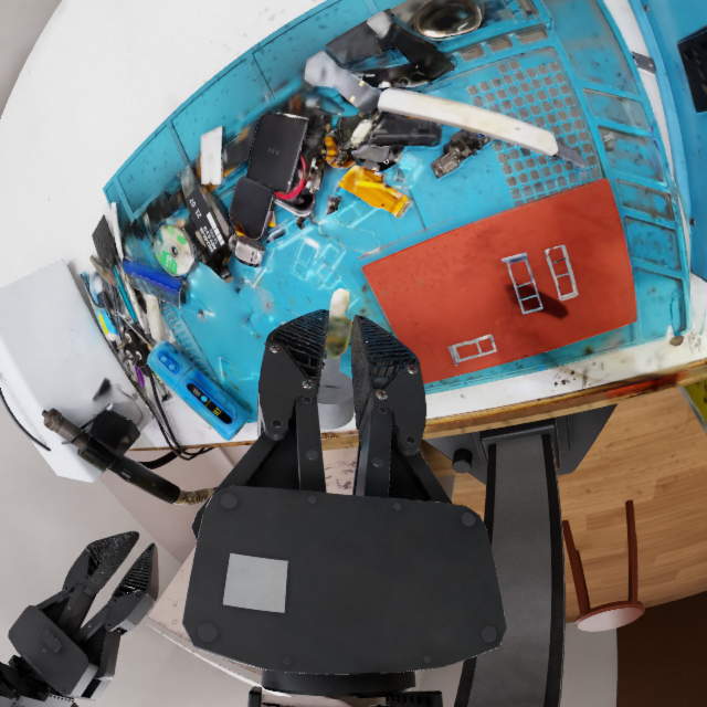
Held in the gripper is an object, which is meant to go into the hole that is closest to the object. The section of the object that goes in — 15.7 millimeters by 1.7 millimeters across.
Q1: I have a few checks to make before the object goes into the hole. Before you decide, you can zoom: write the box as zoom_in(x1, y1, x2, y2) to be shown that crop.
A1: zoom_in(250, 260, 410, 420)
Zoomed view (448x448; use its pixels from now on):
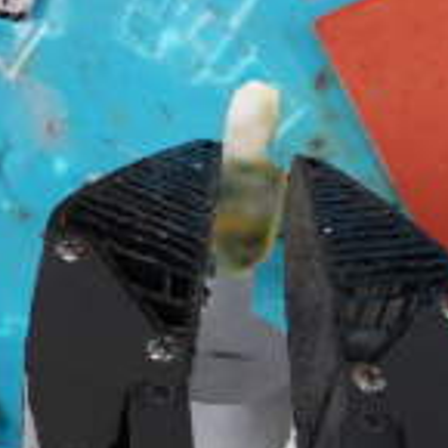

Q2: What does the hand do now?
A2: Swing the object's rear end 3° to the near side, pivoting on its leading end. Twist it 7° clockwise, as seen from its rear end. Shift the object 2.4 mm left and 3.3 mm to the near side. Then push it straight in.

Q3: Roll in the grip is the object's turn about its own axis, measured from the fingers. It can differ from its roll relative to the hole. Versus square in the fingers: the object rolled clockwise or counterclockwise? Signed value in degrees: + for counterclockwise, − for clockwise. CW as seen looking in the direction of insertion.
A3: 1
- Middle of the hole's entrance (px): (220, 354)
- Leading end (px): (236, 277)
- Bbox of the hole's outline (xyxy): [184, 349, 257, 360]
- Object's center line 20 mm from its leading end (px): (242, 194)
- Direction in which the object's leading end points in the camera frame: [-0.09, 0.86, 0.50]
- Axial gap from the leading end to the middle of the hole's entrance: 18.8 mm
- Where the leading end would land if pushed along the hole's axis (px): (232, 346)
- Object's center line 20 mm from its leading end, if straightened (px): (241, 196)
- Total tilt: 3°
